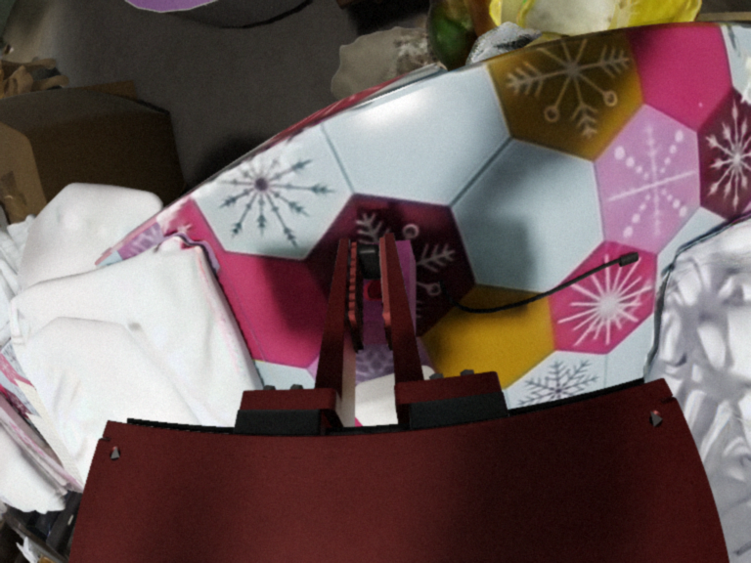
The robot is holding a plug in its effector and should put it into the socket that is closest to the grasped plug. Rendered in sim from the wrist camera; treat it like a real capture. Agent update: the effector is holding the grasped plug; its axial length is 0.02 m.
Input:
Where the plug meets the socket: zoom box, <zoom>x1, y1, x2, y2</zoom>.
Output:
<zoom>330, 220, 430, 320</zoom>
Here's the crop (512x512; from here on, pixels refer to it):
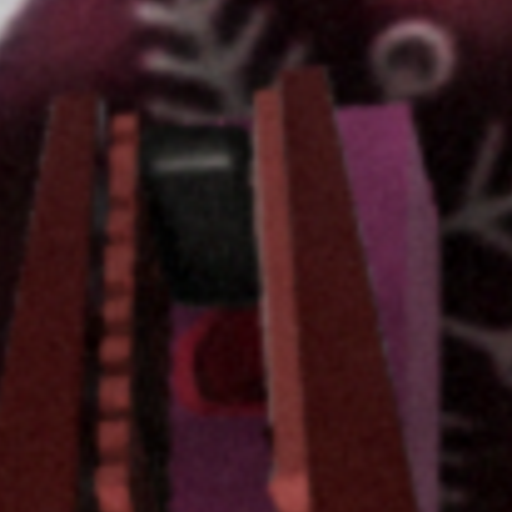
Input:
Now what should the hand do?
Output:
Tilt the plug's rear end 7° left and 3° closer to the camera, pivoting on its leading end. Move the plug 1.9 mm right. Then push it straight in.
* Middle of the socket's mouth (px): (268, 354)
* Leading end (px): (221, 291)
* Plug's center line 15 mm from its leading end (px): (199, 174)
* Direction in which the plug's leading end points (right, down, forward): [0.12, 0.63, 0.77]
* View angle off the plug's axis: 41°
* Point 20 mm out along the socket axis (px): (220, 225)
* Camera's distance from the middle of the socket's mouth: 16.5 cm
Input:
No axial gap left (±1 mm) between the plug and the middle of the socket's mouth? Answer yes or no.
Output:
No
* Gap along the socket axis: 11.1 mm
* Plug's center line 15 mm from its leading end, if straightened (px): (180, 187)
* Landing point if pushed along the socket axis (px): (247, 359)
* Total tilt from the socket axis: 8°
